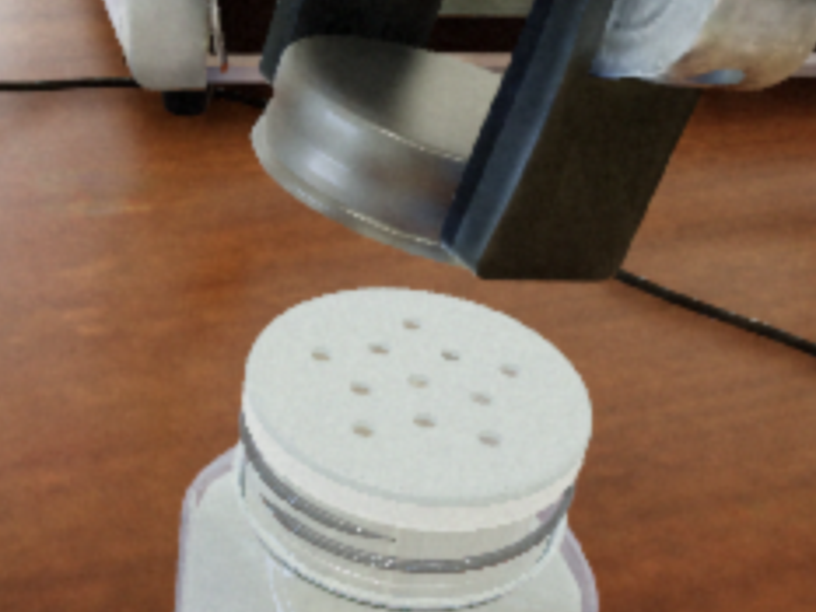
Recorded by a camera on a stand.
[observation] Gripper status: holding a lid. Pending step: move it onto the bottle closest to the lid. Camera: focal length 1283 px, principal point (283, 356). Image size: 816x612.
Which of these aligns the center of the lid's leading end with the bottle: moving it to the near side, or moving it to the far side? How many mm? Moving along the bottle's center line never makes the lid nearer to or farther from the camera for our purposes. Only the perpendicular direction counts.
near side, 26.0 mm

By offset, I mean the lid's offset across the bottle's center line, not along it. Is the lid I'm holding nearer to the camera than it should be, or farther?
It's farther than it should be.

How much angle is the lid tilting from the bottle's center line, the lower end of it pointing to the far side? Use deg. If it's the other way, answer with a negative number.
-8

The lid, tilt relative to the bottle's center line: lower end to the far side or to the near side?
near side

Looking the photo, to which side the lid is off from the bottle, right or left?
Left

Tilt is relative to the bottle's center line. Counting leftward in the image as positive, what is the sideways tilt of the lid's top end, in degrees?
-9°

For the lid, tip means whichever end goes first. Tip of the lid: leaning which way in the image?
Left

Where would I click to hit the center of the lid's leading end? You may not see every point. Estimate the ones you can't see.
(421, 188)

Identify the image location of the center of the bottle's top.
(419, 380)

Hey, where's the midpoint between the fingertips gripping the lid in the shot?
(417, 186)

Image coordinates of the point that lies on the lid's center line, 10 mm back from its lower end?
(448, 115)

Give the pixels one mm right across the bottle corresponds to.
8.8

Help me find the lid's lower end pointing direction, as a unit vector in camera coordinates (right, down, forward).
[-0.28, 0.84, 0.47]

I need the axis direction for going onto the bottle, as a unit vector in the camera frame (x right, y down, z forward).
[-0.10, 0.81, 0.58]

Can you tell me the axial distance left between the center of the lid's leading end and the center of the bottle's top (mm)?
10.7 mm

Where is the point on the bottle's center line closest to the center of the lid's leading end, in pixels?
(434, 302)

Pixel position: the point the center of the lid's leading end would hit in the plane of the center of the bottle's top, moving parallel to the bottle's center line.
(408, 260)

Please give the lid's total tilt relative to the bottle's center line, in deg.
12°

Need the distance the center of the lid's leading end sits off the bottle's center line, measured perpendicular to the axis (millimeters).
26.3 mm
